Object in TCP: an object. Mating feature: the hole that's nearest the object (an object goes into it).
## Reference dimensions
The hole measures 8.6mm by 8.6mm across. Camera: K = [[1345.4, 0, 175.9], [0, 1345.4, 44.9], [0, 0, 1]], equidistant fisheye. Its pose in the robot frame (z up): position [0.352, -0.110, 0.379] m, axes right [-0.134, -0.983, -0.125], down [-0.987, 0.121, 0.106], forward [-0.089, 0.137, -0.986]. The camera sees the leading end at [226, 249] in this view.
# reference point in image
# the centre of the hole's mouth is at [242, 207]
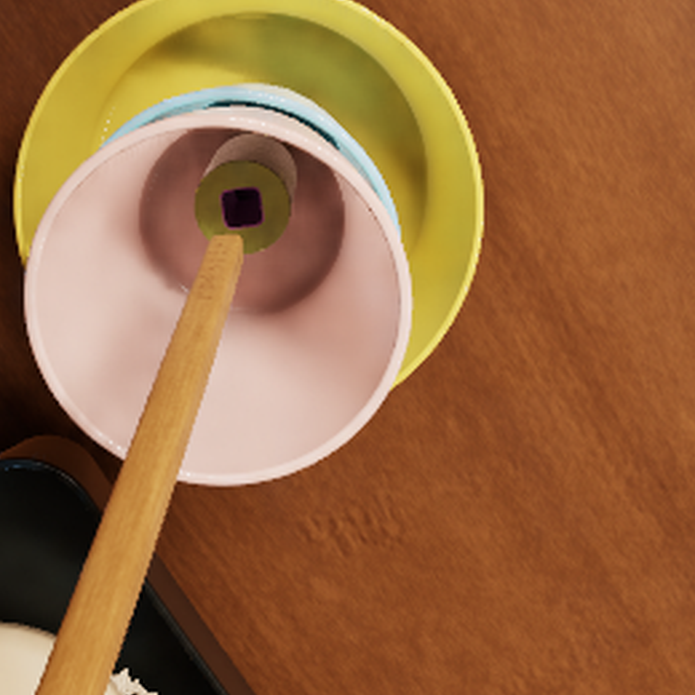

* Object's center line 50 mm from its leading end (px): [202, 321]
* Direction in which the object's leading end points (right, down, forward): [0.12, -0.11, 0.99]
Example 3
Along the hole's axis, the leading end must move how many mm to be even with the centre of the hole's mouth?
Hard to tell from nearly end-on: about 4 to 36 mm. A side view would settle it.
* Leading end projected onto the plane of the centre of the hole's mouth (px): [234, 227]
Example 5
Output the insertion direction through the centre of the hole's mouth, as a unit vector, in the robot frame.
[0.00, 0.00, -1.00]
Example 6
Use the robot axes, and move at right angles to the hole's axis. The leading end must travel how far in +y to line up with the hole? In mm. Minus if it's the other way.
-2.2
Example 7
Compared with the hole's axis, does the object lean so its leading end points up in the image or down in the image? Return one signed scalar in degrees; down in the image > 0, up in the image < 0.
0
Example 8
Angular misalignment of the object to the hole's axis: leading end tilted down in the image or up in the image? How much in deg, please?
0 degrees
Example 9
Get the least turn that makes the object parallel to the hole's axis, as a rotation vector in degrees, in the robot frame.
[0, 0, 0]
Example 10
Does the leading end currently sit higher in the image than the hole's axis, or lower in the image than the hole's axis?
Lower
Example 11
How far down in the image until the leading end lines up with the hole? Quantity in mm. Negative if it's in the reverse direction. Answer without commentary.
-4.5
